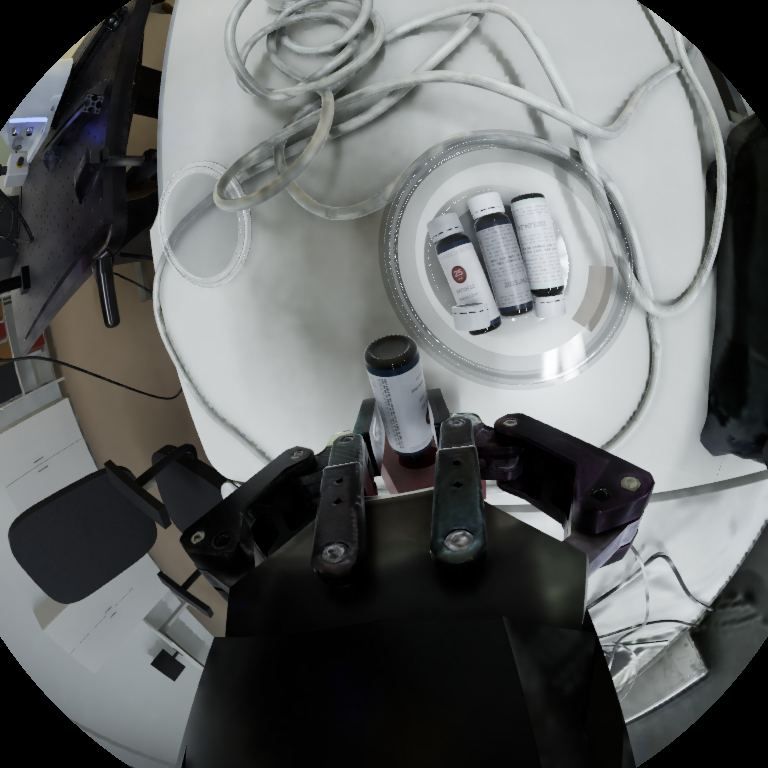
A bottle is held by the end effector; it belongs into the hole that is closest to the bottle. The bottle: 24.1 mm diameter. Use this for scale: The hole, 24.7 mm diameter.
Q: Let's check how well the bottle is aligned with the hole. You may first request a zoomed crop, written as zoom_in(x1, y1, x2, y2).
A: zoom_in(330, 270, 580, 520)
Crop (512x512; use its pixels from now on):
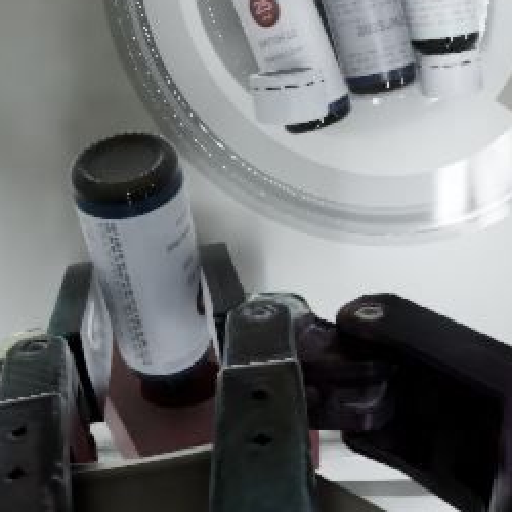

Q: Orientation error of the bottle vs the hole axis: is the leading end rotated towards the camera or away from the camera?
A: Away

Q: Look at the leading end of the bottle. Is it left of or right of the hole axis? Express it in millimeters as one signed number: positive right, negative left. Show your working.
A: Leading end at x=172, y=371, hole at x=183, y=382
Gap along the axis ≈ 4.7 mm
Pushed straight in, it lands at x=174, y=385
Its miss has a component of 9.2 px left
Scale that way ≈ 3.57 px/mm
Offset = 9.2 / 3.57 = 2.6 mm
=> -2.6

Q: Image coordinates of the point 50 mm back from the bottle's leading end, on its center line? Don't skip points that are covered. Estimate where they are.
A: x=139, y=232

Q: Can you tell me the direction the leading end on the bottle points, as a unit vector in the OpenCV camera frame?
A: [0.21, 0.76, 0.61]
